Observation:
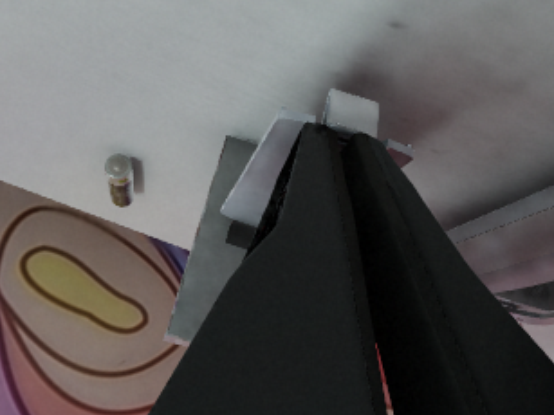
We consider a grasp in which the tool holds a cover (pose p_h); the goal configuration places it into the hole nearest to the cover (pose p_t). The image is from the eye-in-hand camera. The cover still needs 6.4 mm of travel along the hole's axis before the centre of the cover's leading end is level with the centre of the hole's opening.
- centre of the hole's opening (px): (277, 245)
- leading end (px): (262, 224)
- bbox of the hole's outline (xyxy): [224, 217, 328, 272]
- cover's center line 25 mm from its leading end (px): (288, 196)
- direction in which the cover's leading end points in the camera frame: [-0.23, 0.31, 0.92]
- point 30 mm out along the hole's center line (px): (305, 220)
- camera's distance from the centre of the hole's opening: 15.2 cm
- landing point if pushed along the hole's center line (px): (258, 229)
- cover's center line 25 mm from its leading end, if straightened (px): (283, 199)

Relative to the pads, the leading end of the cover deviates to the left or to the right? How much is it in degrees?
1 deg right

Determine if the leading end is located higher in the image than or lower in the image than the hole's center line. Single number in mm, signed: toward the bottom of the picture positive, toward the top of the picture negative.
-4.3

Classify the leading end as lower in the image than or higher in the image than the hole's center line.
higher

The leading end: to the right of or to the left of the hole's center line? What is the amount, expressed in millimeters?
5.6 mm left

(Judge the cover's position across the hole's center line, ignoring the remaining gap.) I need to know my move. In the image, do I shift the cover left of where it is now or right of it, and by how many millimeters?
Right of it, 5.6 mm

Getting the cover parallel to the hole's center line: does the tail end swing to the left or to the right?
left

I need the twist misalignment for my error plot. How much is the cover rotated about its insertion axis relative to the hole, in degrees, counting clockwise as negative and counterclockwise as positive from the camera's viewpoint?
3°

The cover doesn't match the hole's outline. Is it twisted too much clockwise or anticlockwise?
anticlockwise

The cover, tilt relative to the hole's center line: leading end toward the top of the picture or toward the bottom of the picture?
down
